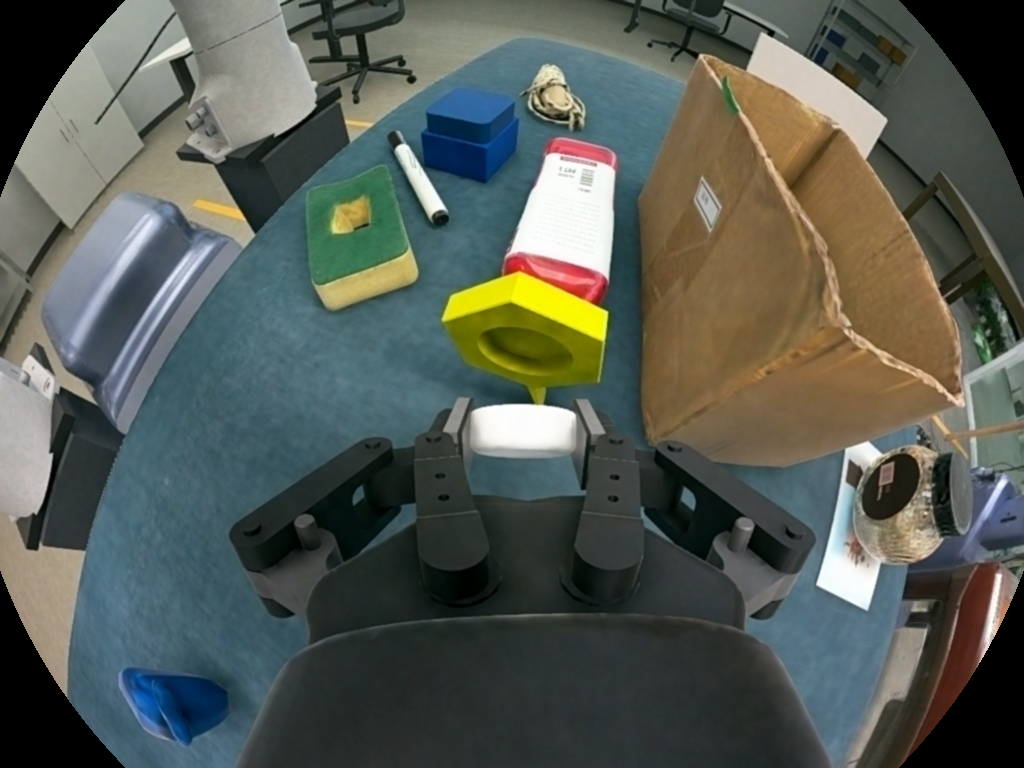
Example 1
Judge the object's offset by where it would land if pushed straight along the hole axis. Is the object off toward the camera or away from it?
toward

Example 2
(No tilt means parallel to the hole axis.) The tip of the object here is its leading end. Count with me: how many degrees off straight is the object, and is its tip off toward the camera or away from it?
5 degrees, toward the camera.

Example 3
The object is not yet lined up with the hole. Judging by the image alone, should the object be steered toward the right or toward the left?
Toward the left

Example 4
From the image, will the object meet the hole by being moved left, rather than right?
Yes

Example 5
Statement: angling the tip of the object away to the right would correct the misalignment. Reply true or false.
true

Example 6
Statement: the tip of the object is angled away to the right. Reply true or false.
false

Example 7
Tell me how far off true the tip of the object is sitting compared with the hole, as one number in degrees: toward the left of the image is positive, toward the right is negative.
12°
